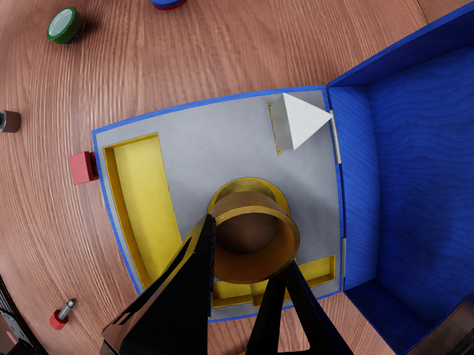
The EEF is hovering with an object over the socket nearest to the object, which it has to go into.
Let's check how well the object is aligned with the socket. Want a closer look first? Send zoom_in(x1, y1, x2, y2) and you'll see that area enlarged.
zoom_in(150, 140, 320, 310)
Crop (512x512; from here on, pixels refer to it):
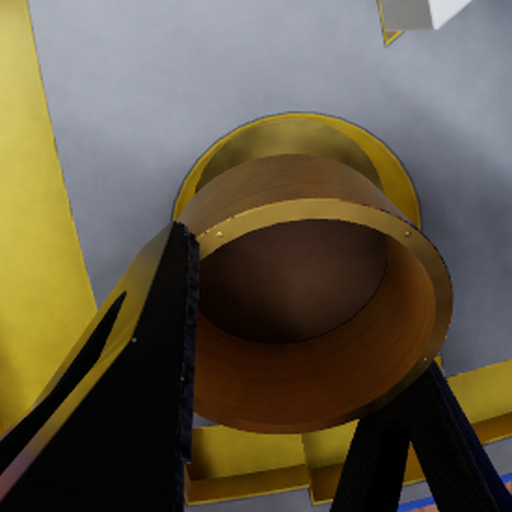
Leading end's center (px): (285, 257)
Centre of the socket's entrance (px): (298, 239)
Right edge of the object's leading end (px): (396, 224)
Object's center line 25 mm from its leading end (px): (302, 331)
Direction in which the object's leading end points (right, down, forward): [-0.09, -0.36, 0.93]
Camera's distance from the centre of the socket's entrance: 14.8 cm
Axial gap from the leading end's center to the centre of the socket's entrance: 0.0101 m
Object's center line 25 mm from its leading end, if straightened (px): (296, 302)
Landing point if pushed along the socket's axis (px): (281, 242)
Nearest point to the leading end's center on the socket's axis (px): (302, 253)
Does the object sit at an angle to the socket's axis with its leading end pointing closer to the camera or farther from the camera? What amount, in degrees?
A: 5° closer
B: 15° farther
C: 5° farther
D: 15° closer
D
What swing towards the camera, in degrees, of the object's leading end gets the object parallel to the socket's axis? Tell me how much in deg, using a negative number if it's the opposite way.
-15
